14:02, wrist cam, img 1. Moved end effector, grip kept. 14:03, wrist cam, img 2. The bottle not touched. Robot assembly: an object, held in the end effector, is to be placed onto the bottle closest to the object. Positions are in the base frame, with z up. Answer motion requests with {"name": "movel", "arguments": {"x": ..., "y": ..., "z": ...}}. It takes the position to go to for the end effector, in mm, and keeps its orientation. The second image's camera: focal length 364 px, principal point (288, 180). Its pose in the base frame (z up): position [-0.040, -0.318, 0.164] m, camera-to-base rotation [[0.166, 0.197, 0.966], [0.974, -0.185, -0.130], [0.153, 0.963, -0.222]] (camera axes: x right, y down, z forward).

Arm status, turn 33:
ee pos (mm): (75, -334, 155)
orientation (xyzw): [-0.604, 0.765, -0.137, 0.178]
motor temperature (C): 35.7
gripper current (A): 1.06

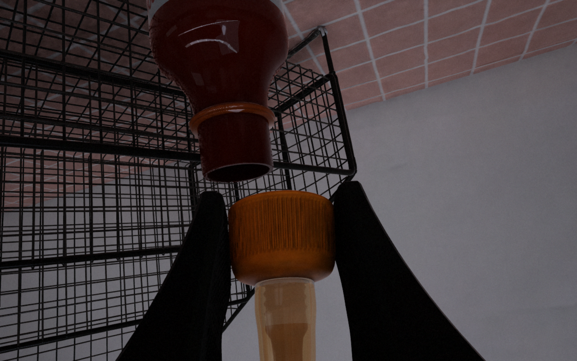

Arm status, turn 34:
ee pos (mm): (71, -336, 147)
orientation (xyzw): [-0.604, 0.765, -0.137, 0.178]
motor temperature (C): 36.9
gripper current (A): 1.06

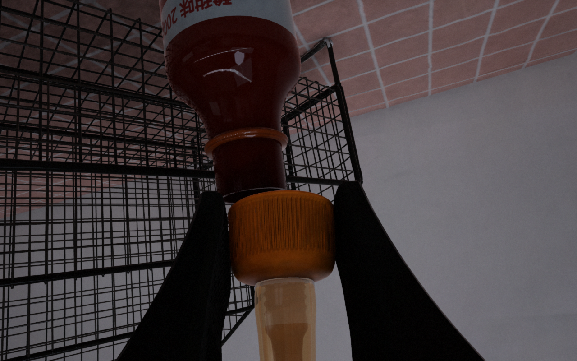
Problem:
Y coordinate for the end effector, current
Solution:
-336
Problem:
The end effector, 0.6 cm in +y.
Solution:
{"name": "movel", "arguments": {"x": 71, "y": -330, "z": 147}}
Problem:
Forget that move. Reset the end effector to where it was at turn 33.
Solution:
{"name": "movel", "arguments": {"x": 75, "y": -334, "z": 155}}
